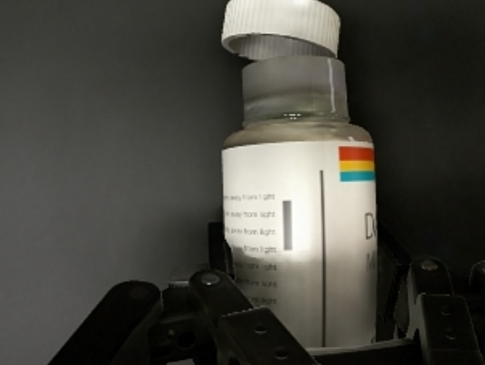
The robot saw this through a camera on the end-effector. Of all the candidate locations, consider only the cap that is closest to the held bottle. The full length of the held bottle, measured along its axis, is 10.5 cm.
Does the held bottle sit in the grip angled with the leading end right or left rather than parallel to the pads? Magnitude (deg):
1° left
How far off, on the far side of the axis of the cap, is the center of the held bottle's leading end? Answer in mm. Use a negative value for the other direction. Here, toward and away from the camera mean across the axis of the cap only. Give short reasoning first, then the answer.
Leading end at [293, 69], cap at [278, 51]
Gap along the axis ≈ 5.6 mm
Pushed straight in, it lands at [295, 53]
Its miss has a component of 0.2 px to the near side
Scale that way ≈ 0.75 px/mm
Offset = 0.2 / 0.75 = 0.3 mm
Final answer: -0.3
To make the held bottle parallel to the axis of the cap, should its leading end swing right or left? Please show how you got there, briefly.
Leading end at [293, 69]
50 mm back along its center line: [300, 218]
If it were straight, that would be at [272, 216]
The difference has a component of 27.9 px right
At about 3.0 px/mm, that's 27.9 / 3.0 = 9.3 mm
Its tail end leans asin(9.3 / 50) = 11° that way, so its leading end points left
Final answer: Right
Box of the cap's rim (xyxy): [228, 35, 329, 65]
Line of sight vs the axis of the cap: 75°
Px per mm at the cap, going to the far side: 0.8
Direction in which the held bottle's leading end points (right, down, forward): [-0.03, -1.00, 0.08]
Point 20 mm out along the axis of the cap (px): [271, 108]
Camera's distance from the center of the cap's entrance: 16.4 cm
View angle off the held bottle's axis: 76°
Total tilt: 11°
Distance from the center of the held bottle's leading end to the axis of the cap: 5.7 mm
